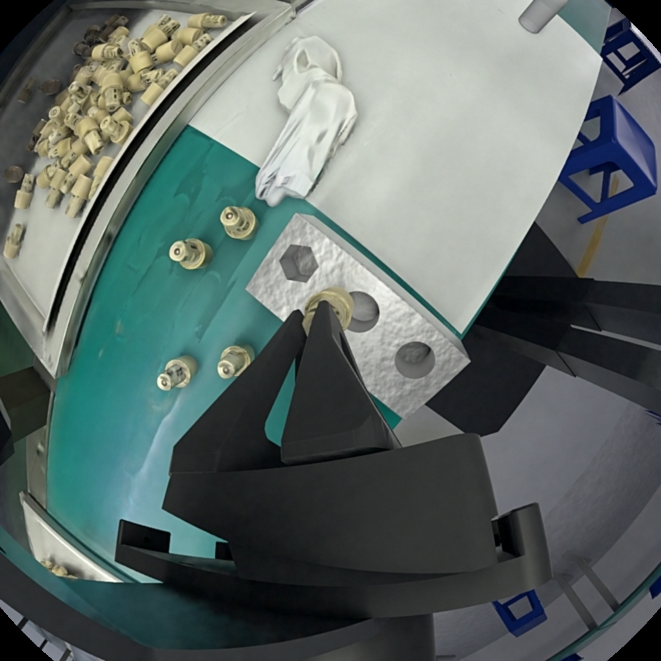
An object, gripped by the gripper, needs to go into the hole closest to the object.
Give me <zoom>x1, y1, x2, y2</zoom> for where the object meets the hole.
<zoom>280, 240, 400, 360</zoom>
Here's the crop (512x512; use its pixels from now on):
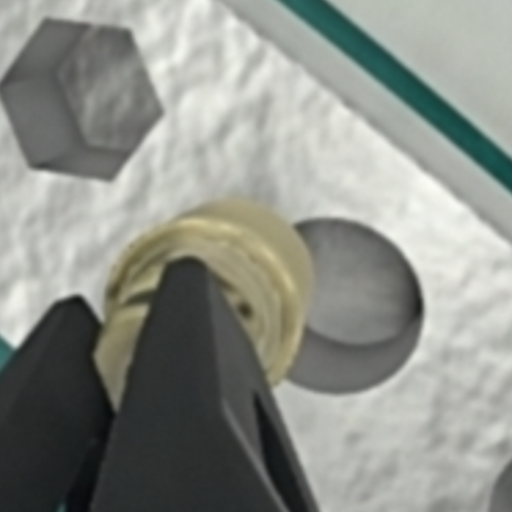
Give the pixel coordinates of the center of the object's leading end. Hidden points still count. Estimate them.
(235, 275)
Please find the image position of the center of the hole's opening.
(332, 307)
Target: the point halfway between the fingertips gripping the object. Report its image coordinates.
(152, 319)
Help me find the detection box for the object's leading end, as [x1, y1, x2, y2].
[158, 197, 314, 351]
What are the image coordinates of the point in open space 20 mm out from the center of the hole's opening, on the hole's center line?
(308, 351)
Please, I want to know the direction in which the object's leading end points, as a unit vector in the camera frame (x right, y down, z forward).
[0.22, -0.33, 0.92]
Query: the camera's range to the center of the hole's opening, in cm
16.7 cm
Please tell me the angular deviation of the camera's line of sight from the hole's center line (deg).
17
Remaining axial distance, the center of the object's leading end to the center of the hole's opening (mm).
10.0 mm
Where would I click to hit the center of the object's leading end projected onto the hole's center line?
(320, 328)
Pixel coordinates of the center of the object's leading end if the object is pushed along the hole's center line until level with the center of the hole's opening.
(251, 258)
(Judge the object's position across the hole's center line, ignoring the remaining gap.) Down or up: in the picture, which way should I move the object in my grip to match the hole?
down
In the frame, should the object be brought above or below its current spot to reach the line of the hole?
Below
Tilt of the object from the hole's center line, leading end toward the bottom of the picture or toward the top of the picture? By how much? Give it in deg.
1 degree up
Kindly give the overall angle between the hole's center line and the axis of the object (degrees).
1
